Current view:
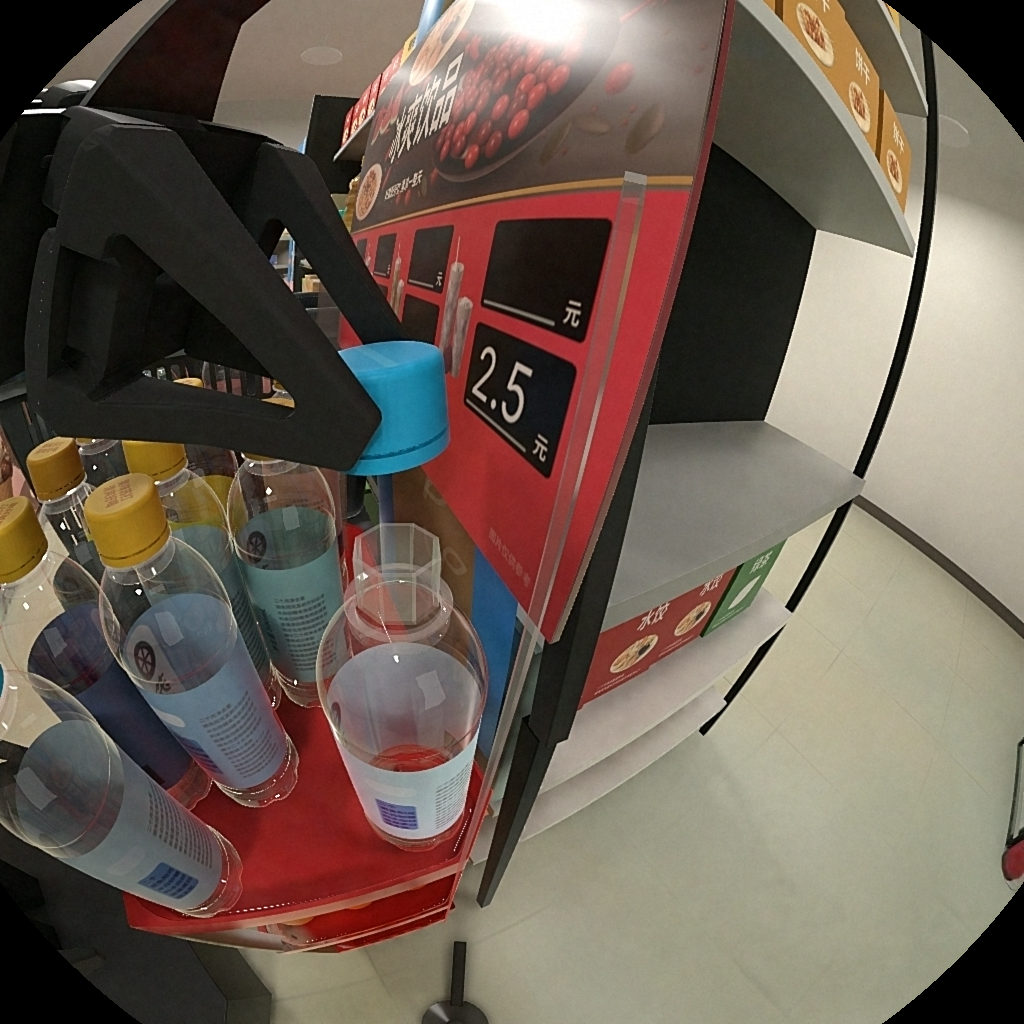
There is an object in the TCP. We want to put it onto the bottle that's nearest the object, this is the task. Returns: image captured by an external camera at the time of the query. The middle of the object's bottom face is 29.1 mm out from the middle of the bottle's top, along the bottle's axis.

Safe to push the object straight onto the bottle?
Not yet. Tilt the object's back end 9° to the right, pivoting on its leading end. Shift the object 3 mm to the right and 1 mm toward the viewer. Then slide it straight on.
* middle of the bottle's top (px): [396, 548]
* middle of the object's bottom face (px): [385, 442]
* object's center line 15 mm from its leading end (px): [377, 379]
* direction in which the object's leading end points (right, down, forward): [0.00, 0.82, 0.57]
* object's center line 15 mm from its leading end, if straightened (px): [387, 379]
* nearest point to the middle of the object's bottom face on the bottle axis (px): [397, 445]
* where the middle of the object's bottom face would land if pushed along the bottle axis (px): [386, 545]
